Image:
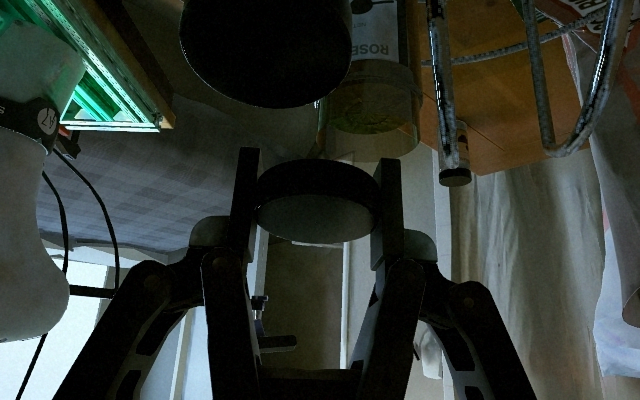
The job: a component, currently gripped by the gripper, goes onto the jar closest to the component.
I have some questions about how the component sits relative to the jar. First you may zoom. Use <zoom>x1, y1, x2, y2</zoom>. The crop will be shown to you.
<zoom>170, 10, 480, 320</zoom>
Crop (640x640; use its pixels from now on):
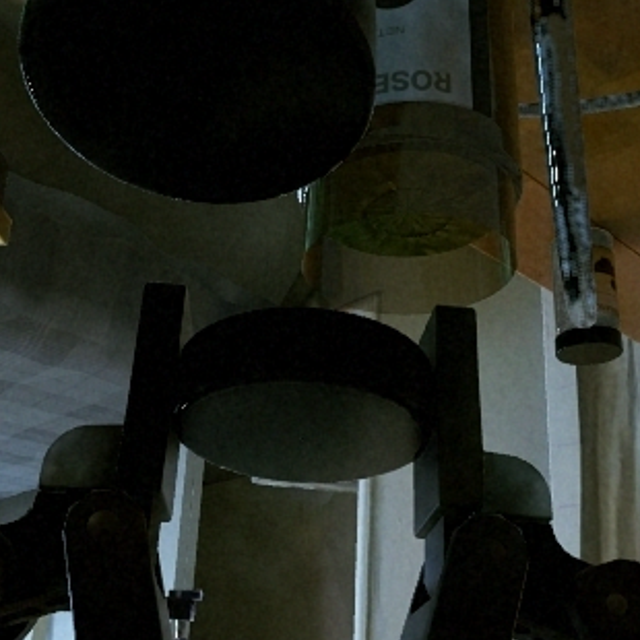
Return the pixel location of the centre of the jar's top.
(407, 210)
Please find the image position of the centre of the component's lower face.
(305, 375)
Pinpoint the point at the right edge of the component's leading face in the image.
(431, 377)
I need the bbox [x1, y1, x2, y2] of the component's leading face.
[179, 306, 432, 427]
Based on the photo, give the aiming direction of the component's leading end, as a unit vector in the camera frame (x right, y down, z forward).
[0.04, -0.89, 0.46]
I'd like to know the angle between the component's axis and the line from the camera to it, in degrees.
62
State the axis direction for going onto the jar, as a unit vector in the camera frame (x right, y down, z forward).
[0.04, -0.95, 0.32]
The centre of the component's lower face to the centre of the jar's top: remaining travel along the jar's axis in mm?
34.6 mm
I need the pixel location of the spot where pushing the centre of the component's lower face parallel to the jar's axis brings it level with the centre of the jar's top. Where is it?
(313, 206)
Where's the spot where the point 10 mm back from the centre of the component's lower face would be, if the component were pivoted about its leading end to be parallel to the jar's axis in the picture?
(302, 428)
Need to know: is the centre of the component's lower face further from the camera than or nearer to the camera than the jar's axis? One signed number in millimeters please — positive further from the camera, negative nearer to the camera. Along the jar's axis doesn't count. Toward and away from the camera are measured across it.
-1.0
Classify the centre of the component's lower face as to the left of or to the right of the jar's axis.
Left
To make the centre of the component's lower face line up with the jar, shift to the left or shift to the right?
Right
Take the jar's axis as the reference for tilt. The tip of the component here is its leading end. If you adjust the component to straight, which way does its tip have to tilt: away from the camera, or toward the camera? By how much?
Toward the camera, 8 degrees
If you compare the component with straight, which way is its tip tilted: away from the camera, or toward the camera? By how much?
Away from the camera, 8 degrees
